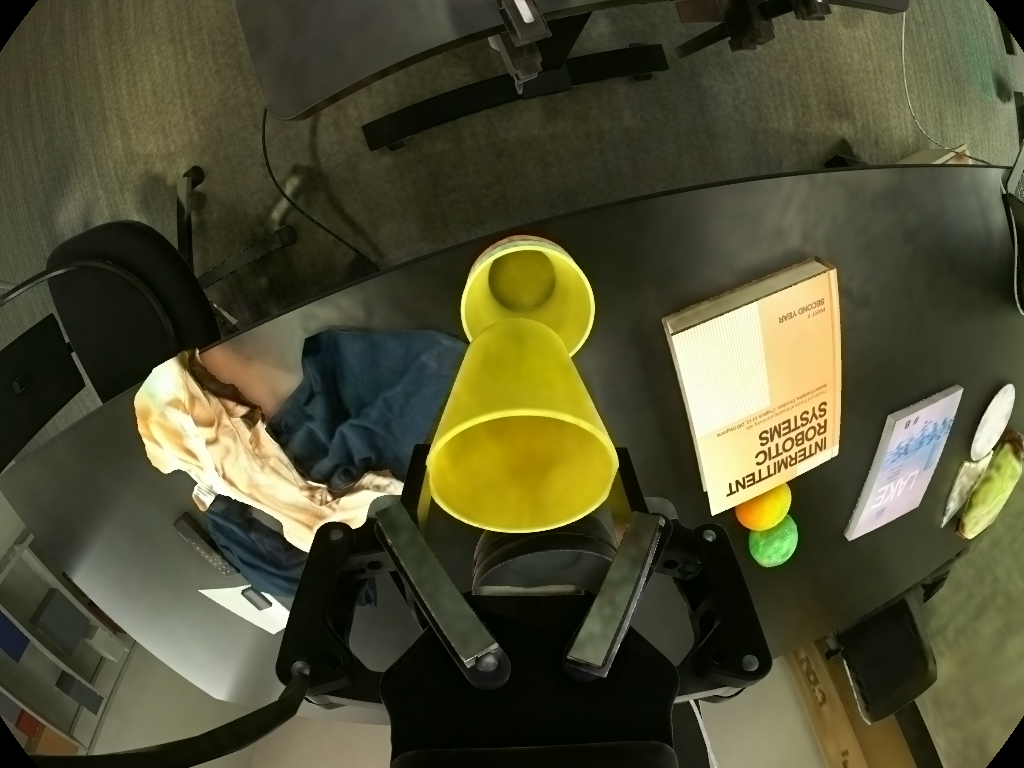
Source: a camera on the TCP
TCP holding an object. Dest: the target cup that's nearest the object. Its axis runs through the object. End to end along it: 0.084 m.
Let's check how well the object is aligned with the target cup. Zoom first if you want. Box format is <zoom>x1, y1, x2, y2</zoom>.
<zoom>310, 200, 720, 610</zoom>
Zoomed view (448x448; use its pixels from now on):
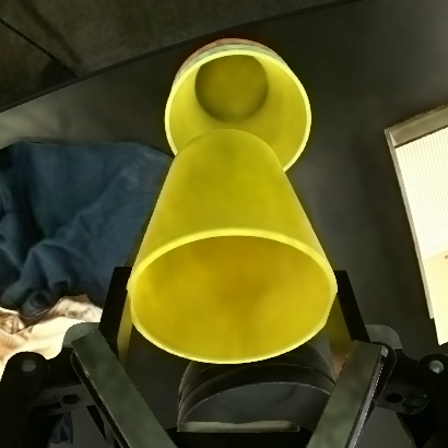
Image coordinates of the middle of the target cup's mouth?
(238, 122)
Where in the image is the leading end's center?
(225, 175)
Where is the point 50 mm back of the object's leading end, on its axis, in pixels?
(228, 244)
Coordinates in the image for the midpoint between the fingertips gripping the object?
(230, 272)
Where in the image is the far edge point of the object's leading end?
(231, 217)
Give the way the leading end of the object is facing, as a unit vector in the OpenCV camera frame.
[-0.02, -0.62, 0.78]
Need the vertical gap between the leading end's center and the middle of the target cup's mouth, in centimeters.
2.29 cm
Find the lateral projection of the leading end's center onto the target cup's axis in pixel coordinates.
(241, 138)
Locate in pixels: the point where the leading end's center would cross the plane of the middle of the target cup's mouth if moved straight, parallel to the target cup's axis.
(224, 157)
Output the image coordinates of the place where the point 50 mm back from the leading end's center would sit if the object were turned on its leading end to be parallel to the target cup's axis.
(229, 228)
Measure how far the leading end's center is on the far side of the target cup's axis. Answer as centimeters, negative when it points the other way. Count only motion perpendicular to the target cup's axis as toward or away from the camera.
1.91
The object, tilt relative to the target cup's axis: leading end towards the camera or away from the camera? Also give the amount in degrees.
towards, 10 degrees
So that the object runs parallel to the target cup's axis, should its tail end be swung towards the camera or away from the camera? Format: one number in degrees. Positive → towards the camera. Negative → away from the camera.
10
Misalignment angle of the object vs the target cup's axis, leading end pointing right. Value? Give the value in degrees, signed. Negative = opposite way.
1
